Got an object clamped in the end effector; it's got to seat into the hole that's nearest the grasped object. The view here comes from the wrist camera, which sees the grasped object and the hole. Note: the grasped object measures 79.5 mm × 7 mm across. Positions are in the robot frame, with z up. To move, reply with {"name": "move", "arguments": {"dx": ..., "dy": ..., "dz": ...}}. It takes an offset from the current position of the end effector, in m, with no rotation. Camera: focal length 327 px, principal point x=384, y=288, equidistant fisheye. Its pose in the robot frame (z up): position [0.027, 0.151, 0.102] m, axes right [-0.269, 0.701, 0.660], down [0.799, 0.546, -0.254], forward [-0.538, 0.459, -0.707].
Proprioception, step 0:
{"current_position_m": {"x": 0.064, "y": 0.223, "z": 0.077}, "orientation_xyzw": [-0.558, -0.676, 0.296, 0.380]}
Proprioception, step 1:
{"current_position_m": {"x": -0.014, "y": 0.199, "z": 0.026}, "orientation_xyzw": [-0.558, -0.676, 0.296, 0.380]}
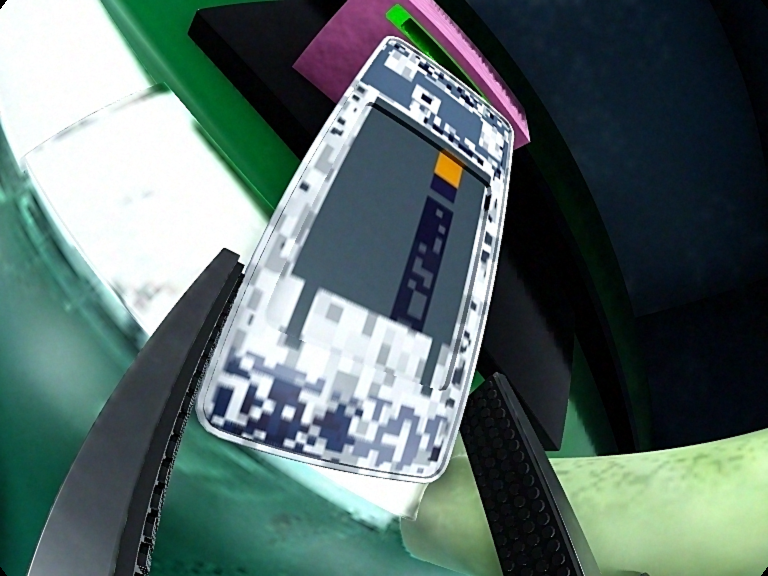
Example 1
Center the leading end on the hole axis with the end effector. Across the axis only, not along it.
{"name": "move", "arguments": {"dx": 0.000, "dy": 0.001, "dz": -0.002}}

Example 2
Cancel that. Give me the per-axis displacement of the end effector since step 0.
{"x": -0.078, "y": -0.024, "z": -0.051}

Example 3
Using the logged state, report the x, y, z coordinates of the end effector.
{"x": -0.014, "y": 0.199, "z": 0.026}

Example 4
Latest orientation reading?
[-0.558, -0.676, 0.296, 0.380]
